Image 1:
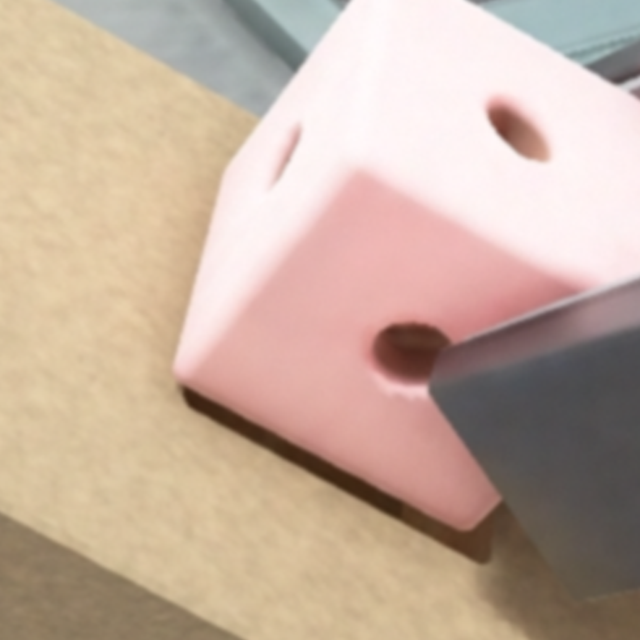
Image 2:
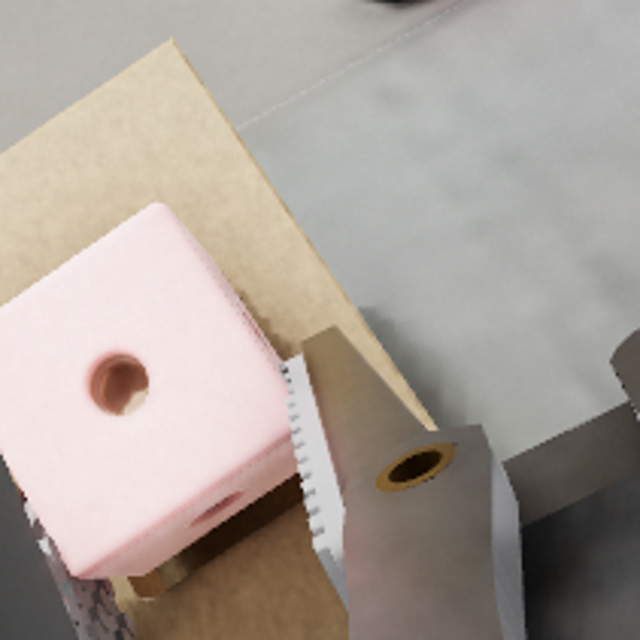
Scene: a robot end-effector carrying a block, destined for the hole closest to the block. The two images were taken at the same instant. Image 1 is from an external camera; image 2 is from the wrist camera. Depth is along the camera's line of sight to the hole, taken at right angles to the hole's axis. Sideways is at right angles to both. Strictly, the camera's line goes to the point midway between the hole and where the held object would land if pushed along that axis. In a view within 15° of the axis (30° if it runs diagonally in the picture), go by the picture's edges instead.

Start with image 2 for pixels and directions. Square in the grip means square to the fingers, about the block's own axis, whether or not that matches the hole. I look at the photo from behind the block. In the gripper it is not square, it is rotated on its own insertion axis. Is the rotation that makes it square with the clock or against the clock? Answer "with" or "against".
with
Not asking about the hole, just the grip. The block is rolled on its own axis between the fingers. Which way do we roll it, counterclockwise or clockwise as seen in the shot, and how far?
Clockwise, 8°
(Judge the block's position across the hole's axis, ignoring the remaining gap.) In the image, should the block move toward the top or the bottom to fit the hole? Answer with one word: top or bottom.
bottom
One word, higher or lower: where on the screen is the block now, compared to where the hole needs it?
higher
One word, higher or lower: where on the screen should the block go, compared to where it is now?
lower
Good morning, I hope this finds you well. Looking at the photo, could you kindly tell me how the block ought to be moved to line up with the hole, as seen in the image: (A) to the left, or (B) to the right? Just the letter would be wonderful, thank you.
B
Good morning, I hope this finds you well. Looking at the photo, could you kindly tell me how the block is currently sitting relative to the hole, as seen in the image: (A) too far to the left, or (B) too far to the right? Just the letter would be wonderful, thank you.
A
